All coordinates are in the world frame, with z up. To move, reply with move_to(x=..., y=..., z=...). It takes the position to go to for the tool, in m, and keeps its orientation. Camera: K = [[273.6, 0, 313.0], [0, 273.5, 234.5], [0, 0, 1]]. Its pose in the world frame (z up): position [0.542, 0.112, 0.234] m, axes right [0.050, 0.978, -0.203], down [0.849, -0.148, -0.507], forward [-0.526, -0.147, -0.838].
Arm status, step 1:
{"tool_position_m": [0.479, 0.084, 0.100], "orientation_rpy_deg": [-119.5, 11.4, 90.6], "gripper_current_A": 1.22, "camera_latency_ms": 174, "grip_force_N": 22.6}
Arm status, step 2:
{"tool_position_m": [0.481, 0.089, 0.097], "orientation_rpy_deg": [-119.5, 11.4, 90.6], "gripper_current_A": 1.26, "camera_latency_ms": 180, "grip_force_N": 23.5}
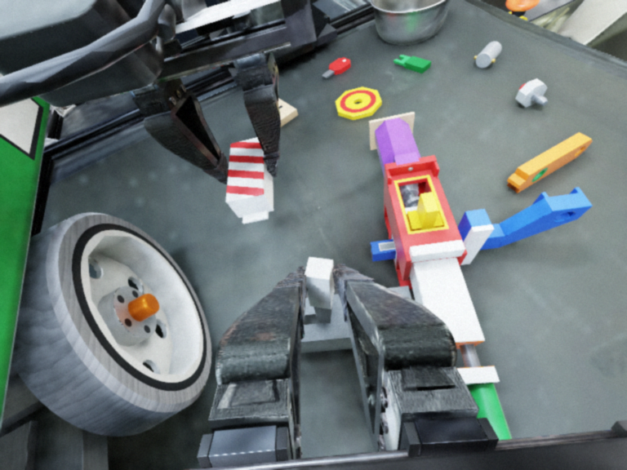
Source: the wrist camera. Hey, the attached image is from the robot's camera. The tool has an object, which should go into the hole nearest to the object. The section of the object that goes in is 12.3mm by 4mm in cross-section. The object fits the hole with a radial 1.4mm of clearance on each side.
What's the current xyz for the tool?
[0.481, 0.089, 0.097]

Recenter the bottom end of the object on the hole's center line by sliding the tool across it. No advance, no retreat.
move_to(x=0.479, y=0.081, z=0.097)

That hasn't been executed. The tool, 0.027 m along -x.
move_to(x=0.454, y=0.089, z=0.097)
